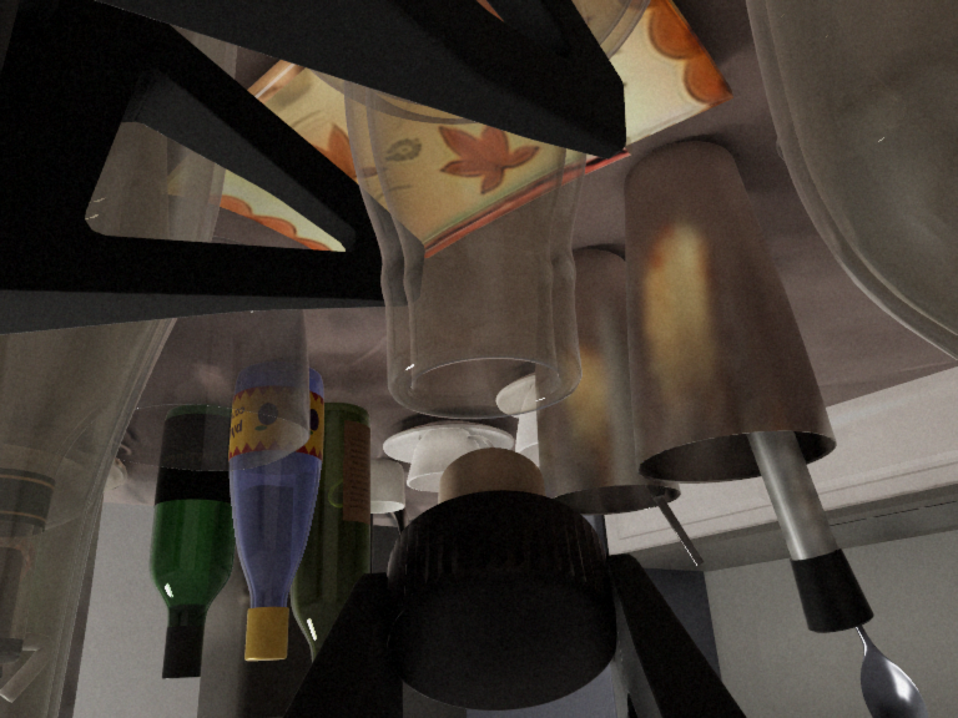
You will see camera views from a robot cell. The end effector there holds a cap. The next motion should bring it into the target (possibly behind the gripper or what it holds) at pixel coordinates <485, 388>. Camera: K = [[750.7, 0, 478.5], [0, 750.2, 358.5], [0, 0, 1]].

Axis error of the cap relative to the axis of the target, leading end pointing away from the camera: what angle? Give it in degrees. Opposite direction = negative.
32
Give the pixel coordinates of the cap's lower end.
(491, 483)
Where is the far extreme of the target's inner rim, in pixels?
(487, 412)
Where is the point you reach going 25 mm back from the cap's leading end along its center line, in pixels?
(501, 632)
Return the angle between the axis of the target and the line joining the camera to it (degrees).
69°
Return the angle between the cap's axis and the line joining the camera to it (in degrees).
45°
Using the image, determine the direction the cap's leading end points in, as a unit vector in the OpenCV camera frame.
[-0.04, -0.58, 0.82]
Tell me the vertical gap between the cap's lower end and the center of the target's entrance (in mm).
14.9 mm
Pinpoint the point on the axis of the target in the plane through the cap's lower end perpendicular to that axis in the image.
(491, 483)
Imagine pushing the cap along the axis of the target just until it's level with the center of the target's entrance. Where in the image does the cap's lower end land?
(485, 388)
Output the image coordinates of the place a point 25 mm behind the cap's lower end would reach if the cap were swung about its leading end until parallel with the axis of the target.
(502, 667)
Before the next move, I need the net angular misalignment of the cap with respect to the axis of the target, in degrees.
32°
